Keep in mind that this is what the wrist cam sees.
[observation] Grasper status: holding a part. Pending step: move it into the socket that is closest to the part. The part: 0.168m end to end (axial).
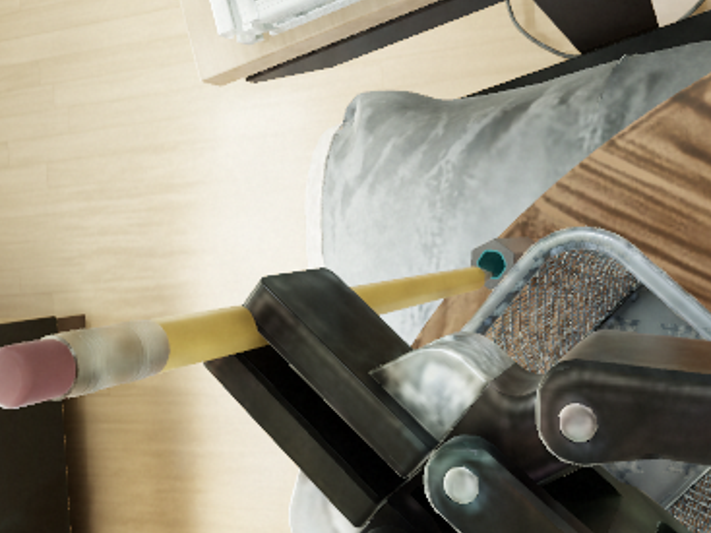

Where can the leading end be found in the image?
(492, 274)

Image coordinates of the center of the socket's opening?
(491, 264)

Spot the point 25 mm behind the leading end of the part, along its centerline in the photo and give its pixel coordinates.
(465, 279)

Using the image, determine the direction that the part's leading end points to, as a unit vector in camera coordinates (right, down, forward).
[0.31, 0.00, 0.95]

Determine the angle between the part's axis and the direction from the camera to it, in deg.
18.5 degrees

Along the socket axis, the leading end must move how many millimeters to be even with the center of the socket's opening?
7.2 mm

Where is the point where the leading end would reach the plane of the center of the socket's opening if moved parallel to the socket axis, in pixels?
(498, 273)

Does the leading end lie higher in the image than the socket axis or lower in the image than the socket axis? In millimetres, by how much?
Lower, 3.3 mm

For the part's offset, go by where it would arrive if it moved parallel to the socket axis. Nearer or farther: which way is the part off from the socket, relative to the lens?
Nearer

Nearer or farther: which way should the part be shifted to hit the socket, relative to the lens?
Farther
